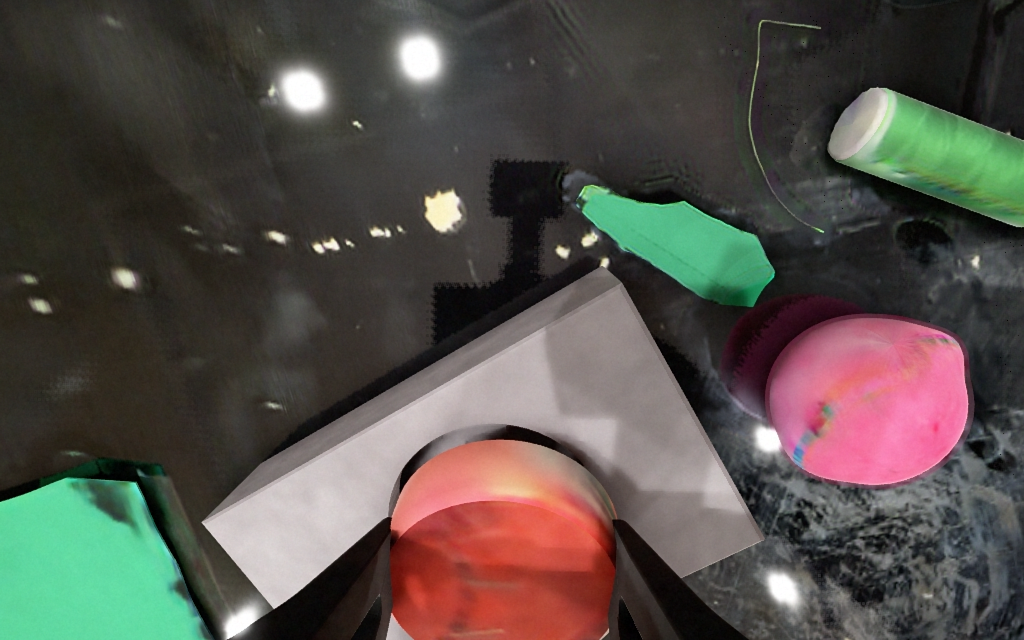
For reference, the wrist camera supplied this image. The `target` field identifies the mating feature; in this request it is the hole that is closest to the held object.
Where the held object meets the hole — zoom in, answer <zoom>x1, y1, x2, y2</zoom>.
<zoom>260, 210, 690, 640</zoom>
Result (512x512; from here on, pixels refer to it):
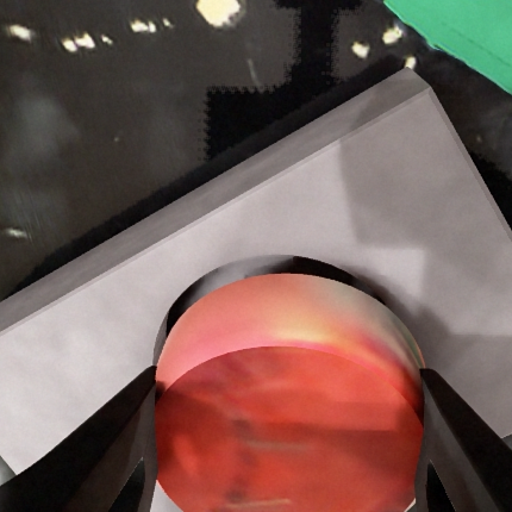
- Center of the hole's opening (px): (280, 372)
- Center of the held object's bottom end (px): (292, 377)
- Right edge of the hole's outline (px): (409, 384)
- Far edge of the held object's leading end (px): (284, 468)
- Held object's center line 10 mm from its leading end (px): (289, 418)
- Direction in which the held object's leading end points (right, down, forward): [0.05, -0.37, 0.93]
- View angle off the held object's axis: 44.7°
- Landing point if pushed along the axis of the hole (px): (294, 358)

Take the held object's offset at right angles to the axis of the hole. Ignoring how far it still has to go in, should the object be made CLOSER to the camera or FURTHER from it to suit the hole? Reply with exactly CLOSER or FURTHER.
FURTHER

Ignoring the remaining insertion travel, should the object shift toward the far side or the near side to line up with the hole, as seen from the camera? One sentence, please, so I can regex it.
It should shift toward the far side.

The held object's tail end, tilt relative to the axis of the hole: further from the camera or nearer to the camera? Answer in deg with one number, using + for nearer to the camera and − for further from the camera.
-8.0

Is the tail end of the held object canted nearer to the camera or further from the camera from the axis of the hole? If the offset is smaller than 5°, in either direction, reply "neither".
Further

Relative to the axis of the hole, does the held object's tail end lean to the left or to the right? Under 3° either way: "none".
none
